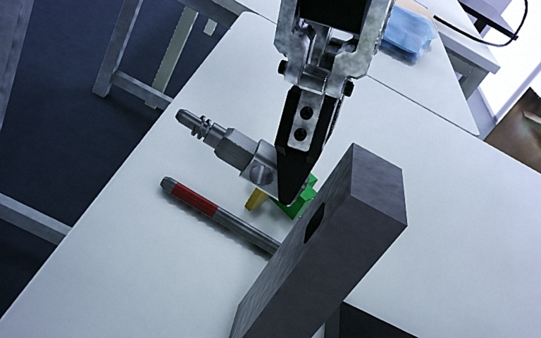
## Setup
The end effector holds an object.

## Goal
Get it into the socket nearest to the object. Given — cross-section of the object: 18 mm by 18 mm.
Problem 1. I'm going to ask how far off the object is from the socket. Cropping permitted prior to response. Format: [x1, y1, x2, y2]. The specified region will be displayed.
[170, 100, 380, 310]
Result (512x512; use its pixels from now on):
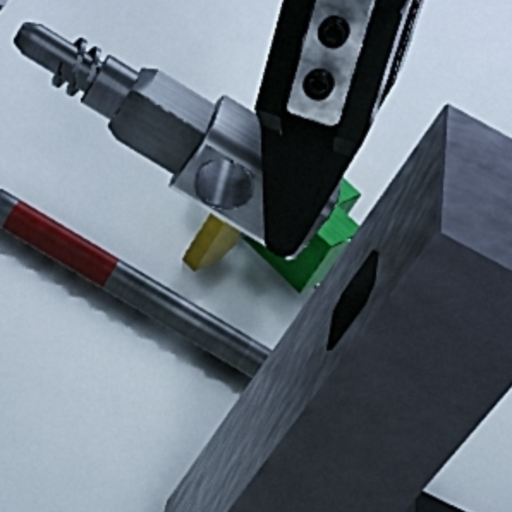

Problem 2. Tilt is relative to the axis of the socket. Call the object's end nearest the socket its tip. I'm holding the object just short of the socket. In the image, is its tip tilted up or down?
Down

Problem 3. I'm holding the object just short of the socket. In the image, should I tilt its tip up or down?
Up

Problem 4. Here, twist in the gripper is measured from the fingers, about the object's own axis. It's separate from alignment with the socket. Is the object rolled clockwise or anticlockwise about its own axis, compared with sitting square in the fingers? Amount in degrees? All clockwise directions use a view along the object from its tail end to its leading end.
1 degree clockwise

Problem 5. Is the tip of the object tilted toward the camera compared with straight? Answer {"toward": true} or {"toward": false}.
{"toward": false}

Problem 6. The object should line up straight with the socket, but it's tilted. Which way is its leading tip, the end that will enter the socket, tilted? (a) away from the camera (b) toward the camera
a

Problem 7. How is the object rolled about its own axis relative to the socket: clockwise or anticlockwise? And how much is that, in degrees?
1 degree clockwise

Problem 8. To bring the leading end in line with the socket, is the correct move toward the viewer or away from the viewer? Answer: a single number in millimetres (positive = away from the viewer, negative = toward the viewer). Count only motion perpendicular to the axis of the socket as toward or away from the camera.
-8.5

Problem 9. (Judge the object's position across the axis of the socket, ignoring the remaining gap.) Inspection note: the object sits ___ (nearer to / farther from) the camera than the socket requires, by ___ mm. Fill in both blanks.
Farther from, 8.5 mm

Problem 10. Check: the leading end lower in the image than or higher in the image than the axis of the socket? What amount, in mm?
11.4 mm higher
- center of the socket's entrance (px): (353, 298)
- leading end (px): (317, 214)
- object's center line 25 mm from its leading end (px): (212, 150)
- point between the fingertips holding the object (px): (289, 237)
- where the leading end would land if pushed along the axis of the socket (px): (371, 243)
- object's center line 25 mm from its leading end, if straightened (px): (208, 156)
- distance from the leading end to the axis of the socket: 14.3 mm
